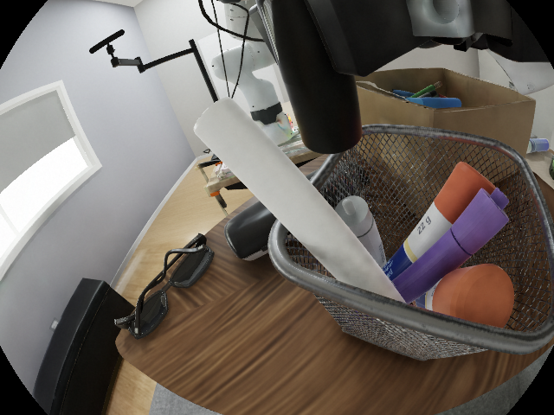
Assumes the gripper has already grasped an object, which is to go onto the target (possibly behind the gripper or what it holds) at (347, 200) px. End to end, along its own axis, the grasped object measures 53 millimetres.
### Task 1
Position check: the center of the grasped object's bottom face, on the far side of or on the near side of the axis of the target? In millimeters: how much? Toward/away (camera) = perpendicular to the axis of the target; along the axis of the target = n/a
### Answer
near side, 1.3 mm
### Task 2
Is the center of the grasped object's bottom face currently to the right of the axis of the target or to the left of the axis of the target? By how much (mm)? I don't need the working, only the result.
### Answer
left, 1.9 mm
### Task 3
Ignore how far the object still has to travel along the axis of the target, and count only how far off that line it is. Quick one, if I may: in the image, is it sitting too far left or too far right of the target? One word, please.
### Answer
left
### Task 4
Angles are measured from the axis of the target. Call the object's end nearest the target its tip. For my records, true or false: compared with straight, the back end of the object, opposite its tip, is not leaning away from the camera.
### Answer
True
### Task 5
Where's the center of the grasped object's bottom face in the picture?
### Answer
[331, 133]
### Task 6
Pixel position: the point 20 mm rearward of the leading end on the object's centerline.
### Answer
[317, 73]
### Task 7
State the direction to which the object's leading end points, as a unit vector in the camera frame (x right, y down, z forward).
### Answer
[0.32, 0.53, 0.79]
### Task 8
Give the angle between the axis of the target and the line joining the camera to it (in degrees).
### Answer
49°
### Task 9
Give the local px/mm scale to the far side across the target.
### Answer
1.7
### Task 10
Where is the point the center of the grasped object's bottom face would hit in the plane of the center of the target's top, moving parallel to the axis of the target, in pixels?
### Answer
[342, 203]
